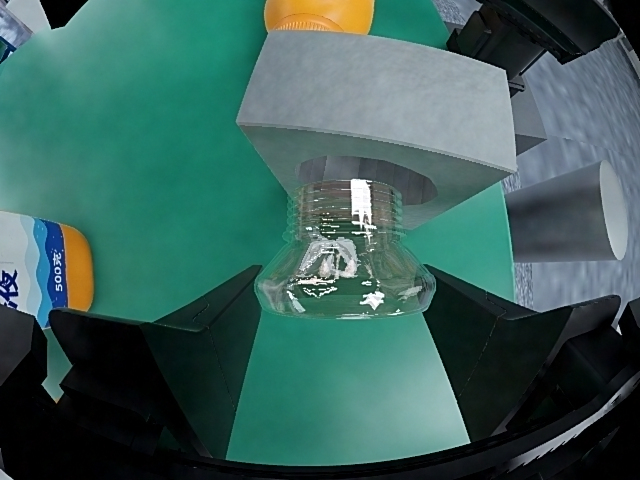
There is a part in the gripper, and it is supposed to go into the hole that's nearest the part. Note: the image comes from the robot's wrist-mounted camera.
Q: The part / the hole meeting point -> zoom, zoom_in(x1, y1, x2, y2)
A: zoom_in(170, 110, 460, 400)
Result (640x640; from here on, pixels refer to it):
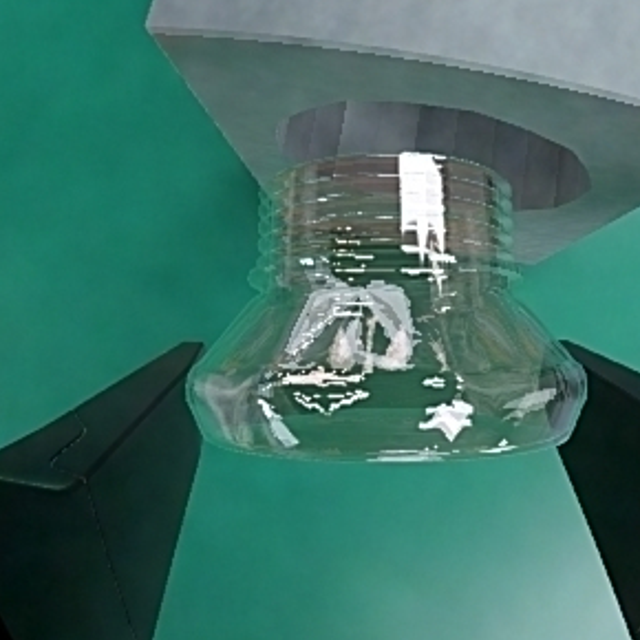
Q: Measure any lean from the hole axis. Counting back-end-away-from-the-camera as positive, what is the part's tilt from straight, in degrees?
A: -3 degrees
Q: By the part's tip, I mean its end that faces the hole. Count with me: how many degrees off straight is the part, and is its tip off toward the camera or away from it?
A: 3 degrees, away from the camera.
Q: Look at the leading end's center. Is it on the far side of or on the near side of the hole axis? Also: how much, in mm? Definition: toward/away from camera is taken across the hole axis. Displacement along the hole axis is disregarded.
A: 1.1 mm to the far side
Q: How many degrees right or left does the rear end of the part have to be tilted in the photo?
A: 10° left.
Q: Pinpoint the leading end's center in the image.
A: (385, 194)
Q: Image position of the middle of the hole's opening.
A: (431, 167)
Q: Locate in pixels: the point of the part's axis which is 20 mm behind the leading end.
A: (386, 308)
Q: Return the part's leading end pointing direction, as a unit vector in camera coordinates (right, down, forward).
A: [0.00, -0.99, 0.15]
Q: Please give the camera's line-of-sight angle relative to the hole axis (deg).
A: 73
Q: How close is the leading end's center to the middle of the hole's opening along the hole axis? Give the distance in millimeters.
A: 6.0 mm
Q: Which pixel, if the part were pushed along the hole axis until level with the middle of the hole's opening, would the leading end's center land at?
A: (390, 162)
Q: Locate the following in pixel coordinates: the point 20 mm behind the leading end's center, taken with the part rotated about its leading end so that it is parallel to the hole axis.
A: (366, 307)
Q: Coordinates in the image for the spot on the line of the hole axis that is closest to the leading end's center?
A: (426, 199)
